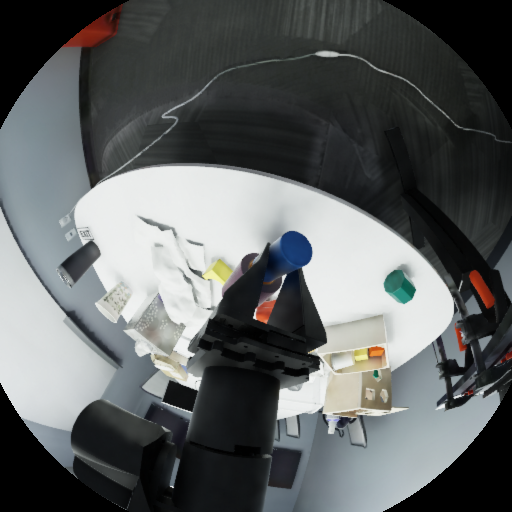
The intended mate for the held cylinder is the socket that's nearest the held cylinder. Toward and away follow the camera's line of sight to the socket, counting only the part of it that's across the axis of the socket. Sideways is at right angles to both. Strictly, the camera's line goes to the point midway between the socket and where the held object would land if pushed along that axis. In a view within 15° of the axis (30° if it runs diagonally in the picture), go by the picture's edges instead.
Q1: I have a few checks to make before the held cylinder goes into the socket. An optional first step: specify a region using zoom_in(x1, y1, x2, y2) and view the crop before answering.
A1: zoom_in(200, 190, 320, 310)
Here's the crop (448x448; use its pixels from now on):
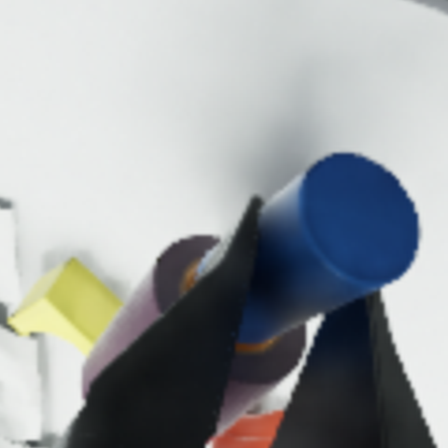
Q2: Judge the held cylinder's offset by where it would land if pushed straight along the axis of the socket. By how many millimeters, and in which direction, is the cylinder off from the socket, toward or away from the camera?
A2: 2.6 mm toward the camera
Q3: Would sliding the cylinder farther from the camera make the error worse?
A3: No
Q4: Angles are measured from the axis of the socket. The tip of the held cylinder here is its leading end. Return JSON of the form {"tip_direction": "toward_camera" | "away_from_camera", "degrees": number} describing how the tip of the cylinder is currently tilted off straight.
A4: {"tip_direction": "away_from_camera", "degrees": 21}
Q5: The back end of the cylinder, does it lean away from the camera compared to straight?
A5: No
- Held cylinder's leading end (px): (244, 293)
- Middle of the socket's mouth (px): (234, 304)
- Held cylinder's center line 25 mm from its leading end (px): (286, 267)
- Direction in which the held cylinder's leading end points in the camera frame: [-0.37, 0.31, 0.88]
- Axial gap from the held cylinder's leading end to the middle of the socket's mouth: 8.3 mm
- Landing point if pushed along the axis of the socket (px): (229, 309)
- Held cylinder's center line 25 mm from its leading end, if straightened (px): (294, 238)
